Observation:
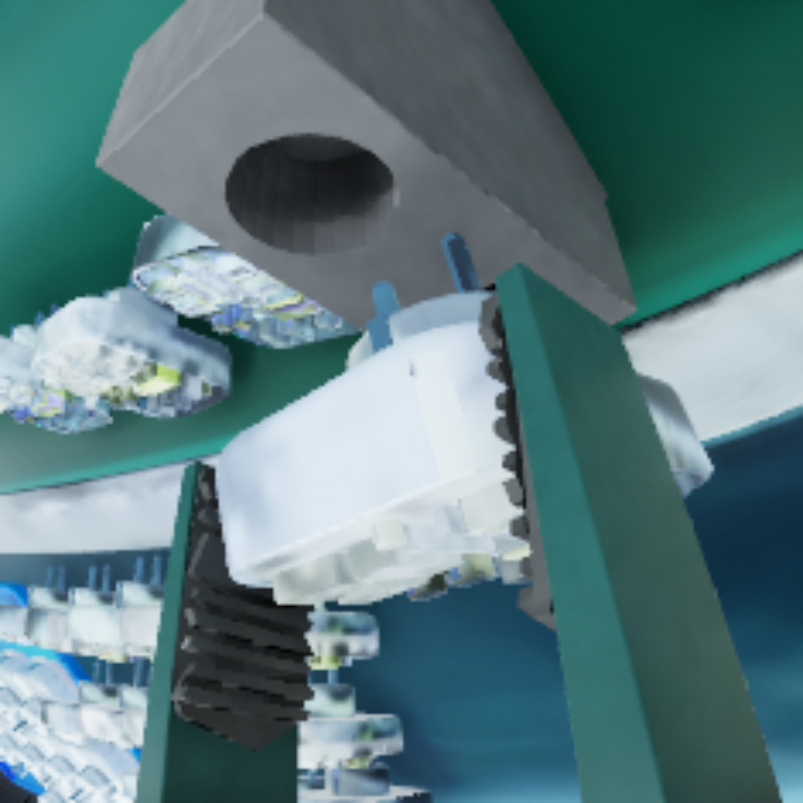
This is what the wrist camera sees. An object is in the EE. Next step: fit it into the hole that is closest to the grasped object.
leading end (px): (415, 260)
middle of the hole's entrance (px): (311, 199)
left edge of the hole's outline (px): (223, 198)
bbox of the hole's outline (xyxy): [224, 133, 399, 255]
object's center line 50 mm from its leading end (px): (486, 491)
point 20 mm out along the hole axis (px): (308, 267)
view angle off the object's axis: 58°
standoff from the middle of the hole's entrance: 23.8 mm
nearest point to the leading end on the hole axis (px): (307, 281)
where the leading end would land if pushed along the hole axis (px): (409, 177)

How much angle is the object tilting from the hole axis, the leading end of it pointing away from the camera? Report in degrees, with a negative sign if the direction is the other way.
-6

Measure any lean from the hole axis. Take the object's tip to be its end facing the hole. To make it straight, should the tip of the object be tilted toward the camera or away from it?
The tip should be tilted 6° away from the camera.

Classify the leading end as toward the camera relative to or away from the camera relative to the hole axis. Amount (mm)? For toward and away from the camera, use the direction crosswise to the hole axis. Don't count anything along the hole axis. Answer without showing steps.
toward, 6.5 mm

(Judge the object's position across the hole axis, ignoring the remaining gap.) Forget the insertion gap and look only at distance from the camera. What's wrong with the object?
Too close to the camera.

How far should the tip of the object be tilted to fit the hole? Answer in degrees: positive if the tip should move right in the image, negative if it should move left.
+11°

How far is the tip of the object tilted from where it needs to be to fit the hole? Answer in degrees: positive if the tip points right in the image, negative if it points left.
-11°
